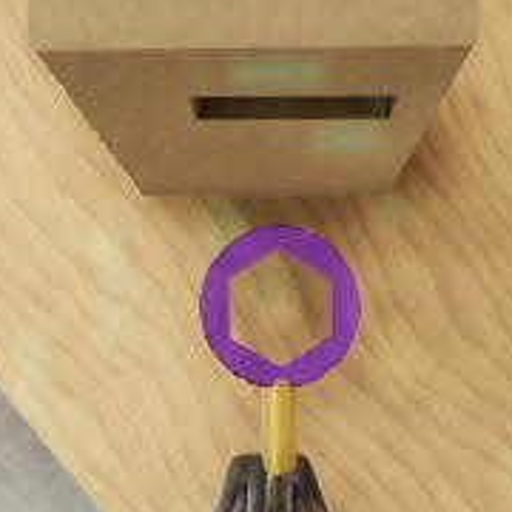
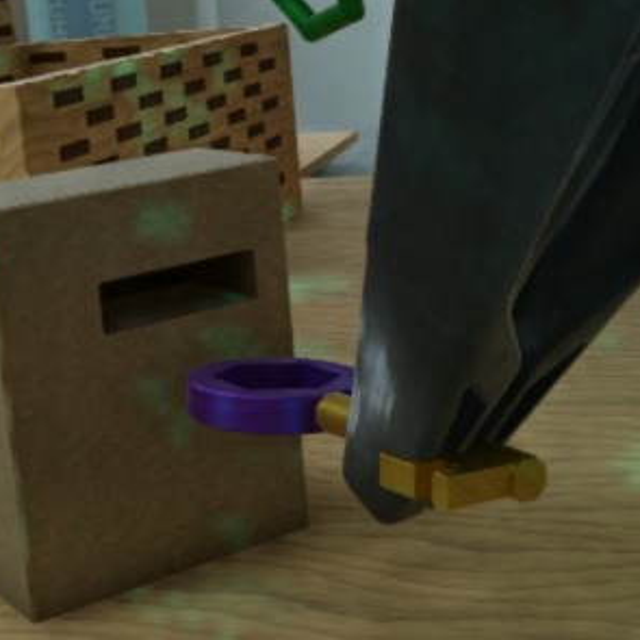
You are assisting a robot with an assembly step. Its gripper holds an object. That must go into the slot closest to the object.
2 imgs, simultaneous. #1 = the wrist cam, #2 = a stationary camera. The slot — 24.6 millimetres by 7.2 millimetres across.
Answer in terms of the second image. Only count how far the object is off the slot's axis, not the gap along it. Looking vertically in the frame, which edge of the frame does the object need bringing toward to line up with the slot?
The top edge

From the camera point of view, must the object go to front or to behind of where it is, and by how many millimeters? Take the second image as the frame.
To front, 2.9 mm

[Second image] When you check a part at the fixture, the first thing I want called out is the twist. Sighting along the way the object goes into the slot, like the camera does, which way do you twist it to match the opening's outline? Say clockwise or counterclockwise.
counterclockwise

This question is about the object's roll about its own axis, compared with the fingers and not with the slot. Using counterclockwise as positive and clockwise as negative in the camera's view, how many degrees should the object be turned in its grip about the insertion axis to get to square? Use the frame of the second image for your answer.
+7°

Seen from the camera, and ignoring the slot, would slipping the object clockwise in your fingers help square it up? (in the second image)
No

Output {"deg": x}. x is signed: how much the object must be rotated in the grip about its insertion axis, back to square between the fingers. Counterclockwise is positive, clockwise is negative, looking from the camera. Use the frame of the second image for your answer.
{"deg": 7}
